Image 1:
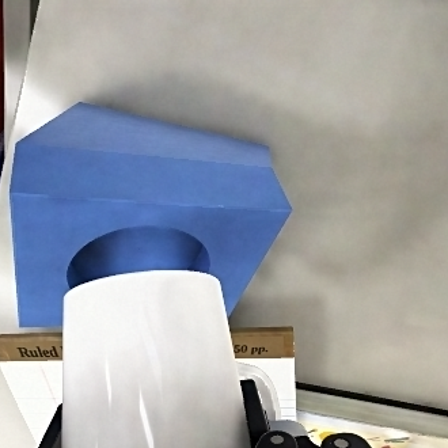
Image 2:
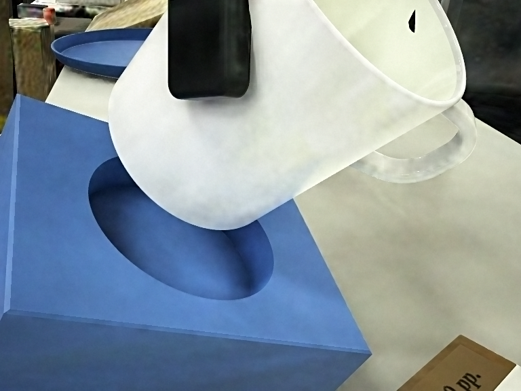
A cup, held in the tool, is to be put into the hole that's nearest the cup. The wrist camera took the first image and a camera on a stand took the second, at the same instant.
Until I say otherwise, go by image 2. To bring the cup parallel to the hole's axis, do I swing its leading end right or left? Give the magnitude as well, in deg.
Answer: 12 degrees right
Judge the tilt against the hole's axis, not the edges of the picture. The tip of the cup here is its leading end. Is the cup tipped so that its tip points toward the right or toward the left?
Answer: Its tip points toward the left.
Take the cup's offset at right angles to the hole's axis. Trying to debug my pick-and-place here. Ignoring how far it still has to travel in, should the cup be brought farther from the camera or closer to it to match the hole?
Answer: Closer
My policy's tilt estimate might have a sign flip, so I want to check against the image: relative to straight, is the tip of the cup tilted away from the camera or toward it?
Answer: The tip is tilted away from the camera.
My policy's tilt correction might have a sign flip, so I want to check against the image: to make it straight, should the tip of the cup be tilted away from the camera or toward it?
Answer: The tip should be tilted toward the camera.
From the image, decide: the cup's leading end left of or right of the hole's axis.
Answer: left
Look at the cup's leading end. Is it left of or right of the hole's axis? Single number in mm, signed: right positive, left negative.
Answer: -11.0
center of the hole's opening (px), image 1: [140, 274]
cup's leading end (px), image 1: [143, 291]
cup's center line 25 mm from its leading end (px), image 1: [149, 351]
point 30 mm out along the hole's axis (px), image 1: [148, 328]
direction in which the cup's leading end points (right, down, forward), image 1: [-0.13, -0.94, 0.32]
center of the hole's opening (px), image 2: [187, 220]
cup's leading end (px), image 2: [197, 143]
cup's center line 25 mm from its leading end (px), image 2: [241, 102]
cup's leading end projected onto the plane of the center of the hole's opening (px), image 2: [169, 188]
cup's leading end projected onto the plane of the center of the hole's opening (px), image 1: [138, 253]
